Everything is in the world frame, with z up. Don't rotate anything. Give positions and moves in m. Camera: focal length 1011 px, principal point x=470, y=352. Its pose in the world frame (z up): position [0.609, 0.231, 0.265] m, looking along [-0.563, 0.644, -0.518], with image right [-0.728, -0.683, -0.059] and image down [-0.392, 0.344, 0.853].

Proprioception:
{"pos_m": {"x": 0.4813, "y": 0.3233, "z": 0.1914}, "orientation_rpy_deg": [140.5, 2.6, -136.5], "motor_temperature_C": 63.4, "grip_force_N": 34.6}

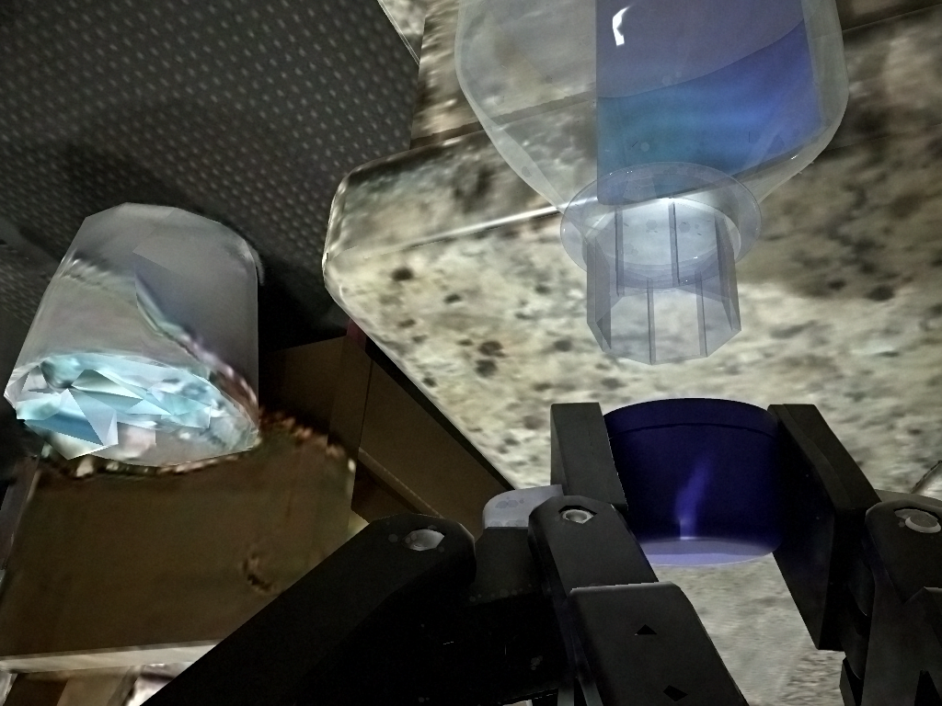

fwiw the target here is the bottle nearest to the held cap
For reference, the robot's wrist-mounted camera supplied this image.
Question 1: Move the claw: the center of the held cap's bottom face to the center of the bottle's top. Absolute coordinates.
{"x": 0.4942, "y": 0.3168, "z": 0.1812}
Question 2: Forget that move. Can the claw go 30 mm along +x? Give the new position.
{"x": 0.5113, "y": 0.3233, "z": 0.1914}
